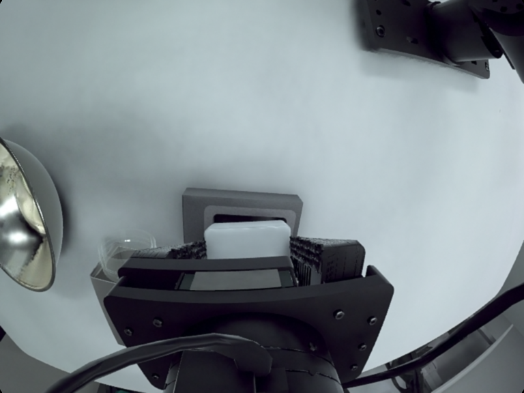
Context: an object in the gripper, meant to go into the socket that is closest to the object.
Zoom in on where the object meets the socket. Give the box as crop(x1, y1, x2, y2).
crop(170, 160, 330, 320)
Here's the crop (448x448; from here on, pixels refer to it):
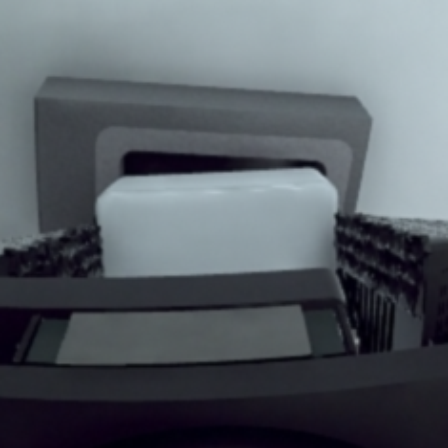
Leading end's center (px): [222, 275]
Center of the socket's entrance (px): [217, 245]
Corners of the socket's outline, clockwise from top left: [119, 149], [329, 161], [300, 322], [118, 316]
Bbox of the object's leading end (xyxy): [110, 166, 328, 372]
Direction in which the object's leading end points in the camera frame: [-0.05, -0.02, 1.00]
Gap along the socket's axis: 14.5 mm
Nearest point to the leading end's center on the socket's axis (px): [220, 273]
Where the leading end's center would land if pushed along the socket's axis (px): [219, 247]
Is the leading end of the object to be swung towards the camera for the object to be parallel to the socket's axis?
Yes
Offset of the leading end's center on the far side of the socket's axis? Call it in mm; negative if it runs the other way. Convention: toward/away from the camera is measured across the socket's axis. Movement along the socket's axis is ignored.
1.0
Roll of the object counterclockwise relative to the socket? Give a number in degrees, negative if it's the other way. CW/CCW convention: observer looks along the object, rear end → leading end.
7
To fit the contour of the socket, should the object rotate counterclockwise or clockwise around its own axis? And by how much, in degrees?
7 deg clockwise
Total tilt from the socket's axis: 19 deg
